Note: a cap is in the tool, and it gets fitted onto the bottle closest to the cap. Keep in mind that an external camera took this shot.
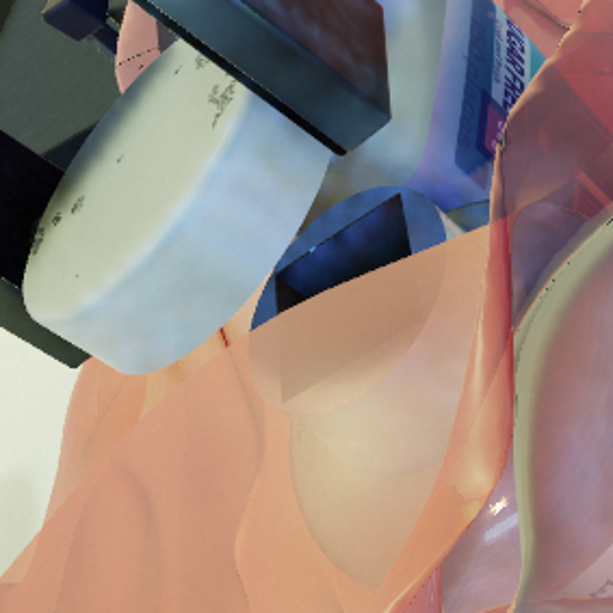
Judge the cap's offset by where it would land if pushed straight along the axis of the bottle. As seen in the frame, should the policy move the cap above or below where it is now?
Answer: Above
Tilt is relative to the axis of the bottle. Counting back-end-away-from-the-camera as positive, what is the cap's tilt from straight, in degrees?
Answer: 7 degrees
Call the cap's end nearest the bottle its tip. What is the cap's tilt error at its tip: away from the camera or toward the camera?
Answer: The tip is off by 7° toward the camera.
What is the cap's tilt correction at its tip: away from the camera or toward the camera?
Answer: The tip needs 7° away from the camera.
